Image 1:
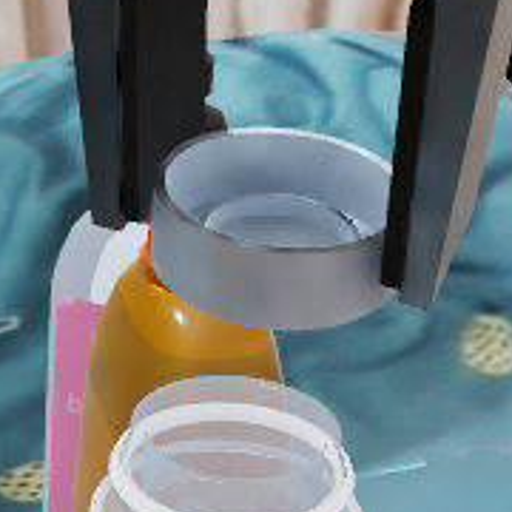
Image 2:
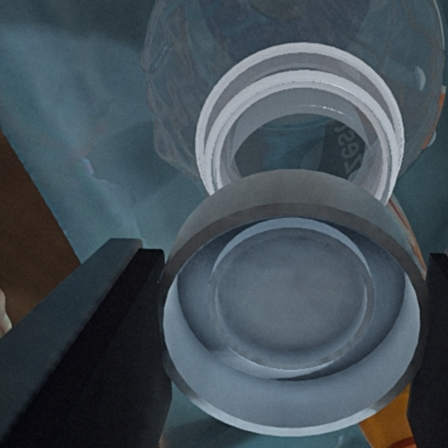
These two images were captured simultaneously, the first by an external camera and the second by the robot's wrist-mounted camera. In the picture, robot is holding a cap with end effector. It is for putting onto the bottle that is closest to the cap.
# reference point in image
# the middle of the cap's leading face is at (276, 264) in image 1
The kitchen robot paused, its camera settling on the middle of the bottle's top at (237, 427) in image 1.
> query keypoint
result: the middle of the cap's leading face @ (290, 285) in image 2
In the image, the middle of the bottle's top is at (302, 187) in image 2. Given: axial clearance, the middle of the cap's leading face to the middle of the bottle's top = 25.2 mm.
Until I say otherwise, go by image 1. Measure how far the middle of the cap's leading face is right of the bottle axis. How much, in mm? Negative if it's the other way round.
+3.2
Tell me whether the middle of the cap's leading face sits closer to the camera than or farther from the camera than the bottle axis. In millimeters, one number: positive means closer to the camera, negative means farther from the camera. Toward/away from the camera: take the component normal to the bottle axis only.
-2.0
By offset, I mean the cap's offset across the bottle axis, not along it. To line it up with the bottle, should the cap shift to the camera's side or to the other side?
the camera's side
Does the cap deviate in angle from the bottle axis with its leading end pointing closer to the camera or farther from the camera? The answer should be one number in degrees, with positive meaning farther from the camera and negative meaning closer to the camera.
+6
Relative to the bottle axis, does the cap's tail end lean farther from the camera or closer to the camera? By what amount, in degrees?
6° closer
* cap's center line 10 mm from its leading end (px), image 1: (282, 200)
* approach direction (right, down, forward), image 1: [-0.14, 0.87, 0.47]
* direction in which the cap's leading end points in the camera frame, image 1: [-0.13, 0.82, 0.56]
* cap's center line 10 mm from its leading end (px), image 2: (291, 324)
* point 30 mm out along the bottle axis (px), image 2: (311, 289)
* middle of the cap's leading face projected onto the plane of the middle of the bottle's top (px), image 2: (287, 201)
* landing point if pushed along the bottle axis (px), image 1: (260, 422)
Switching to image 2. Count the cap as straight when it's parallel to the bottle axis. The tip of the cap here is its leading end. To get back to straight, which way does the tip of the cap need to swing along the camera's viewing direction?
Toward the camera
